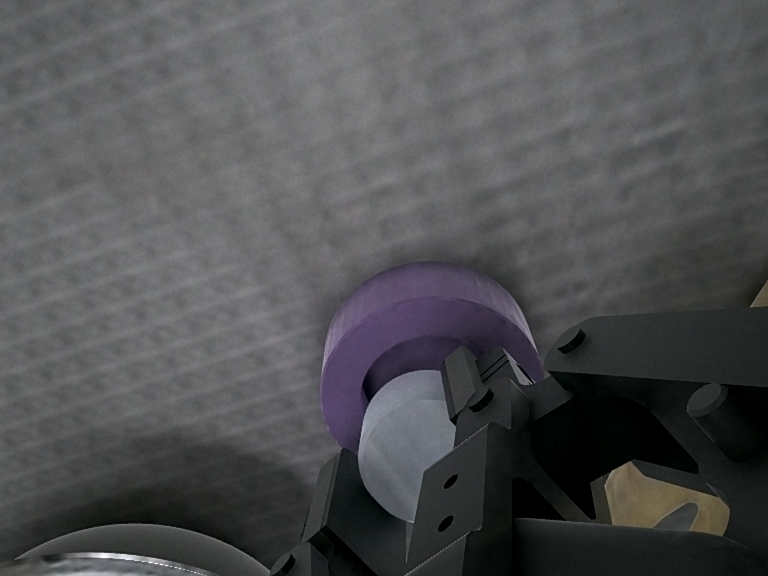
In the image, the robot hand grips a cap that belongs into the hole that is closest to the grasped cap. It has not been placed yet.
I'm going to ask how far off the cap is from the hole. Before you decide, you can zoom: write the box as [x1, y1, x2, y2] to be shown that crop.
[240, 256, 560, 576]
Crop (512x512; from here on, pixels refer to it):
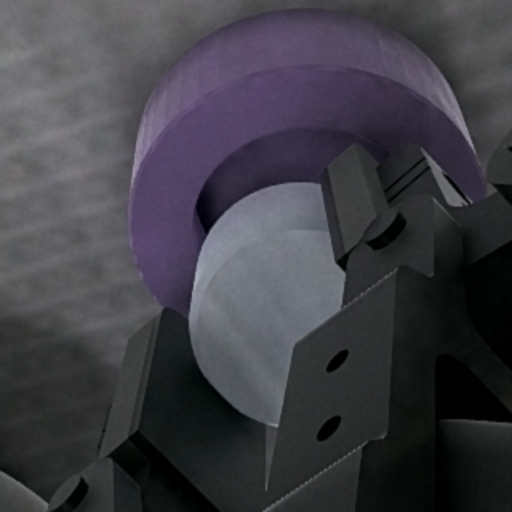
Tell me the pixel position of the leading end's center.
[300, 282]
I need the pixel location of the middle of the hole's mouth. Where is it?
[308, 227]
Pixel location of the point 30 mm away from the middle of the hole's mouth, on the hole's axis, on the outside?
[322, 359]
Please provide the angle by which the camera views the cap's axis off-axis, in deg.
23 degrees
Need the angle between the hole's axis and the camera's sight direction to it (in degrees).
34 degrees
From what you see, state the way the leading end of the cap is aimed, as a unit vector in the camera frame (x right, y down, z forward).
[0.04, -0.20, 0.98]
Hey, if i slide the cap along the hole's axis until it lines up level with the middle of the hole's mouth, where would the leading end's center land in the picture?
[298, 261]
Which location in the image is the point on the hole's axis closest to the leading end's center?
[310, 247]
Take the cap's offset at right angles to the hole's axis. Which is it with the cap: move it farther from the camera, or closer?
Move it closer to the camera, 6 mm.
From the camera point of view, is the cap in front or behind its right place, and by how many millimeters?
Behind, 6 mm
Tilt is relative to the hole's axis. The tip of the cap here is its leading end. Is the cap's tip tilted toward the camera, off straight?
No.
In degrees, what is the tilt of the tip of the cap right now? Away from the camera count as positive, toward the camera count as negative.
+14°
